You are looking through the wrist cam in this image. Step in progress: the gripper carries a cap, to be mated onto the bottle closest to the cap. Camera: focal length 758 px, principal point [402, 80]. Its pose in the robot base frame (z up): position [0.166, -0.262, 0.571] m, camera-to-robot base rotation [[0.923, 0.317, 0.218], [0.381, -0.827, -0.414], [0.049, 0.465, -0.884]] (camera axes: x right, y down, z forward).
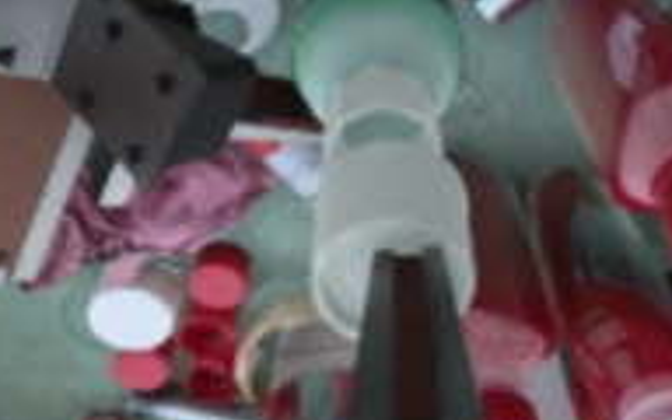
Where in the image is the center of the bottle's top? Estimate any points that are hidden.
[382, 154]
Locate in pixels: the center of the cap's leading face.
[391, 201]
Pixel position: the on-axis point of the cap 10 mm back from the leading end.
[392, 231]
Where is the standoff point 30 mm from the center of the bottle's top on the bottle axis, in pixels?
[387, 246]
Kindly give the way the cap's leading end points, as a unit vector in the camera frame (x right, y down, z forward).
[-0.03, -0.43, 0.90]
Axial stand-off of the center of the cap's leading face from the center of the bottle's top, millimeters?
9.0 mm
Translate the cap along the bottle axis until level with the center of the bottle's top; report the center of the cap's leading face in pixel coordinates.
[390, 177]
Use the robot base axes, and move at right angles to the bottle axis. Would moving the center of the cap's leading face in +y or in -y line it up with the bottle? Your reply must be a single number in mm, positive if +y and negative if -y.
4.9
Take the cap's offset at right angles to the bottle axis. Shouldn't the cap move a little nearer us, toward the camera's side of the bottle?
Yes
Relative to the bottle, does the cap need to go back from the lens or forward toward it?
Forward toward the lens, 5.9 mm.
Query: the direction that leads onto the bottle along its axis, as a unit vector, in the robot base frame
[0.00, 0.00, -1.00]
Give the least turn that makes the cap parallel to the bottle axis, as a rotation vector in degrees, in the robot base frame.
[2, 2, 0]
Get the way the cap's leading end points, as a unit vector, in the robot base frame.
[0.04, -0.03, -1.00]
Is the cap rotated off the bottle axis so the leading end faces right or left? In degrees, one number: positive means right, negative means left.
1
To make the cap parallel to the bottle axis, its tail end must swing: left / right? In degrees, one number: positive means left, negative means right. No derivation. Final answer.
-1
